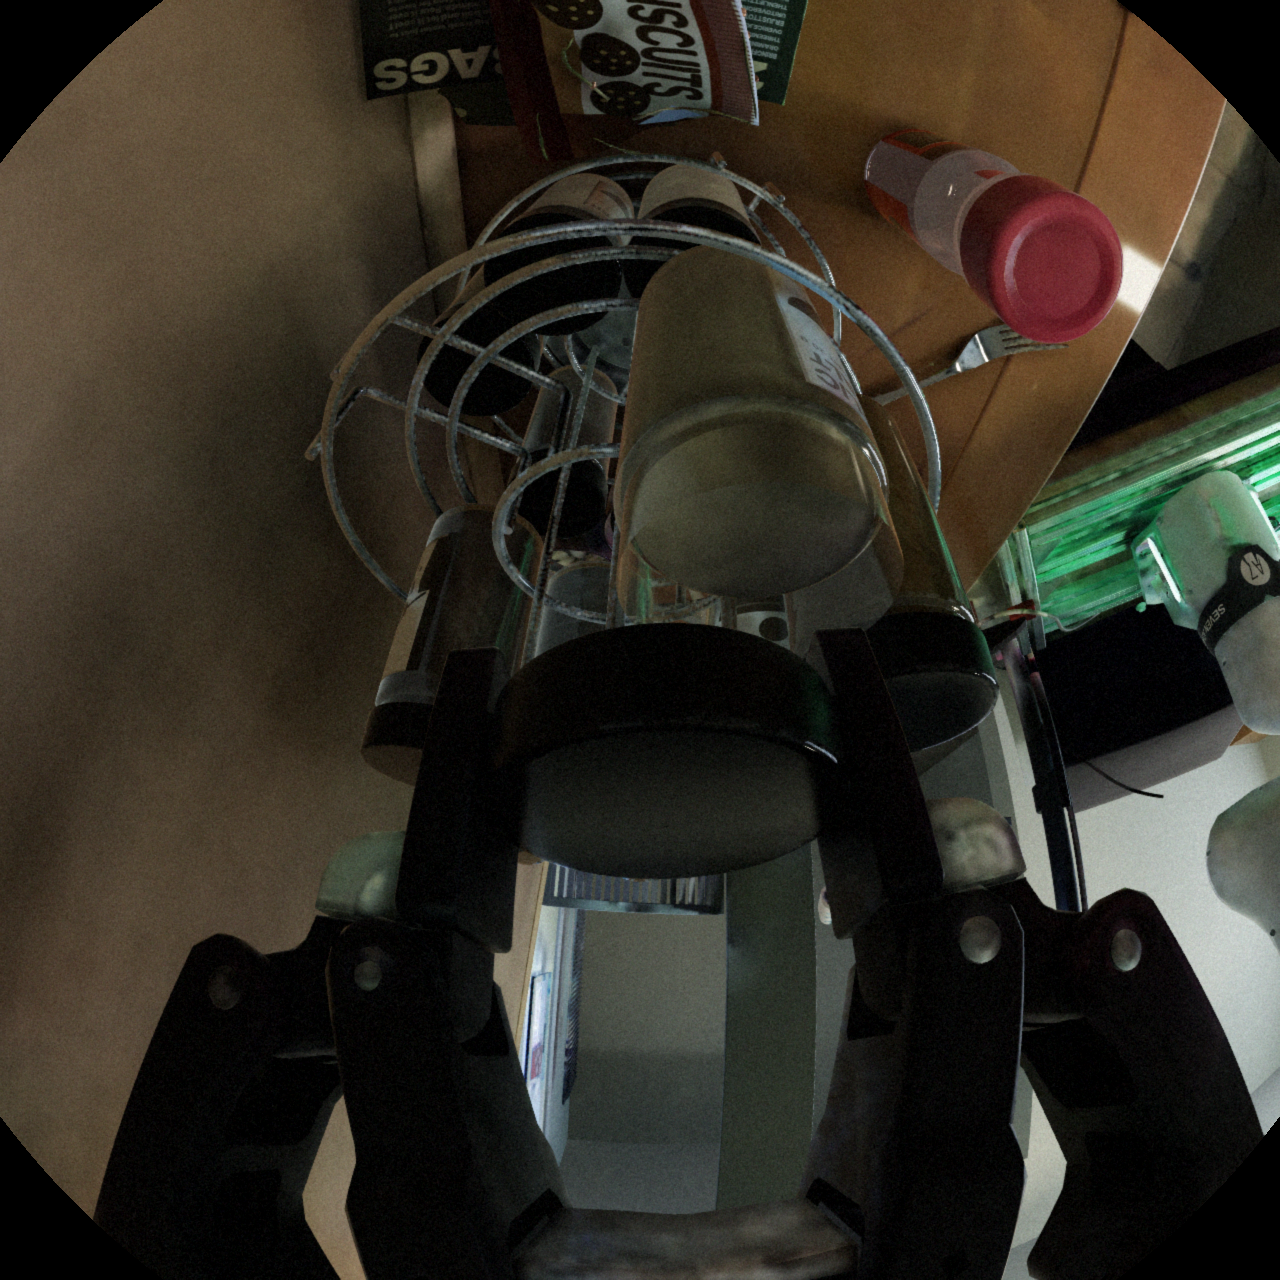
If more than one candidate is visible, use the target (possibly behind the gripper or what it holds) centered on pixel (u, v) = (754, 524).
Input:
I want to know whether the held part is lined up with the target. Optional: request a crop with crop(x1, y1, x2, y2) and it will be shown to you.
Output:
crop(400, 230, 1110, 940)
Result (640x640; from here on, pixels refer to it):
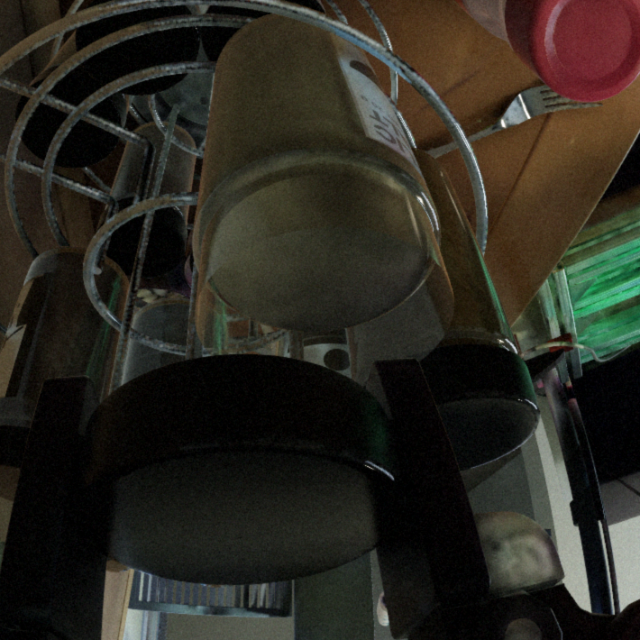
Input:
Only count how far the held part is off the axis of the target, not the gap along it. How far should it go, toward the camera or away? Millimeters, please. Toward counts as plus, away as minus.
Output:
+7.3 mm
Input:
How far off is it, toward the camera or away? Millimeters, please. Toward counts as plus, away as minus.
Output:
-7.3 mm
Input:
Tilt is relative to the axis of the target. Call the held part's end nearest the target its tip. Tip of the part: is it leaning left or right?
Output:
Left.
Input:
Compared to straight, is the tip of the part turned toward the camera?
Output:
No
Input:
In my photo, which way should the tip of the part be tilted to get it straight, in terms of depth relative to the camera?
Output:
Toward the camera
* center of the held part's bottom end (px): (238, 459)
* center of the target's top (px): (319, 265)
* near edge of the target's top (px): (322, 174)
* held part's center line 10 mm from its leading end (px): (239, 521)
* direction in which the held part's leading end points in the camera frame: [0.00, -0.74, 0.67]
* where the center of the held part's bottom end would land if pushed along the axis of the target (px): (242, 296)
